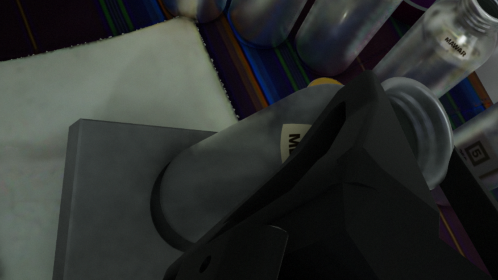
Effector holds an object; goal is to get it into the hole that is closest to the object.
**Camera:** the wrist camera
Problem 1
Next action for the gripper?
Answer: Swing the object's tail end 6.6 degrees down in the image, pivoting on its leading end. Shift the object 3.9 mm down in the image and 2.3 mm towards the camera. Then slide it straight in.
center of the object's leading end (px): [207, 193]
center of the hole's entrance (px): [200, 201]
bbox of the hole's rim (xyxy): [149, 150, 246, 253]
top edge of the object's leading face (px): [207, 145]
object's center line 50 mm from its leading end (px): [251, 180]
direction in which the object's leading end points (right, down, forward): [-0.55, 0.26, 0.80]
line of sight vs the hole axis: 21.5 degrees
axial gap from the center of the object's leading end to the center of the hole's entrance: 3.6 mm
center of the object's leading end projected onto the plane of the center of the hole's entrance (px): [205, 193]
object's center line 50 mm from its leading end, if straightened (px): [250, 193]
